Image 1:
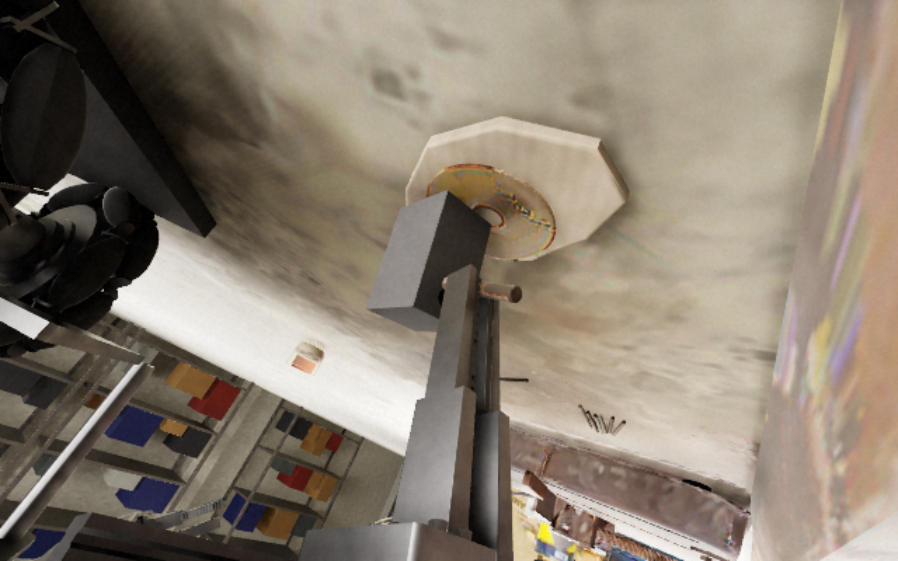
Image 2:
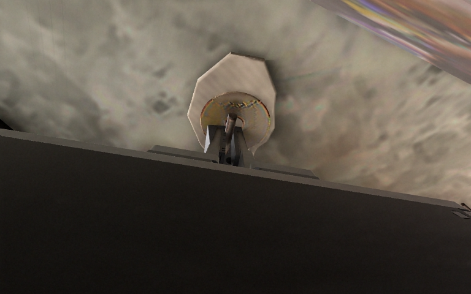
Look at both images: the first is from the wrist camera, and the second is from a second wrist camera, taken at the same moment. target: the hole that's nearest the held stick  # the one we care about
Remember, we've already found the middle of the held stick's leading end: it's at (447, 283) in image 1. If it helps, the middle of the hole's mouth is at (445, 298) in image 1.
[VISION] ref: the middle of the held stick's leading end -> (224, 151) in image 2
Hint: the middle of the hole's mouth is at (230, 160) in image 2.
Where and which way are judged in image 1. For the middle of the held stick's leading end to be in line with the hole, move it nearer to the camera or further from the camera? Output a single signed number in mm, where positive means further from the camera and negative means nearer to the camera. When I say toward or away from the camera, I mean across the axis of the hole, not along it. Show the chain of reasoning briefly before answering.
Image 1: leading end at (447, 283), hole at (445, 298)
Image 2: leading end at (224, 151), hole at (230, 160)
Let g be the gap along the axis, d the offset away from image 1's camera, and s the offset downward in image 1
s ≈ -6.7 mm
In image 1 it looks 1.6 mm out along the axis: 0.67 g + 0.74 d + 0.02 s = 1.6
In image 2 it looks -6.8 mm across the axis (right is positive): 0.72 d + 0.7 s = -6.8
Solving: g = 5.8 mm, d = -2.9 mm
Answer: 2.9
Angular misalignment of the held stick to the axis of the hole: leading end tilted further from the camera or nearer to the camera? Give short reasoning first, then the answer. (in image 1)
Leading end at (447, 283)
30 mm back along its center line: (492, 290)
If it were straight, that would be at (498, 277)
The difference has a component of 6.3 px nearer to the camera
At about 1.66 px/mm, that's 6.3 / 1.66 = 3.8 mm
Its back end leans asin(3.8 / 30) = 7° that way, so its leading end points further from the camera
Answer: Further
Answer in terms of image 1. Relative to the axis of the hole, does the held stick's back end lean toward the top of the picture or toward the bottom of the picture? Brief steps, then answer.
Leading end at (447, 283)
30 mm back along its center line: (492, 290)
If it were straight, that would be at (498, 277)
The difference has a component of 12.3 px toward the bottom of the picture
At about 2.54 px/mm, that's 12.3 / 2.54 = 4.8 mm
Its back end leans asin(4.8 / 30) = 9° that way, so its leading end points toward the top of the picture
Answer: Down
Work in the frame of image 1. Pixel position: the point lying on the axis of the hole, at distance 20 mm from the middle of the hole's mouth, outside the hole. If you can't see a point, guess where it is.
(476, 296)
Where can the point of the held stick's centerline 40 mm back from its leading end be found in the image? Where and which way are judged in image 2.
(232, 118)
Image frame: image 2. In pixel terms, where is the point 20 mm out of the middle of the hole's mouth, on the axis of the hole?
(235, 142)
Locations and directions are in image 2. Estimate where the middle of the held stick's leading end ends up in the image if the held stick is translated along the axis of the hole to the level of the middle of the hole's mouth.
(223, 156)
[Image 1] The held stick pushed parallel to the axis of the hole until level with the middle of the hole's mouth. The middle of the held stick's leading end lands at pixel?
(439, 284)
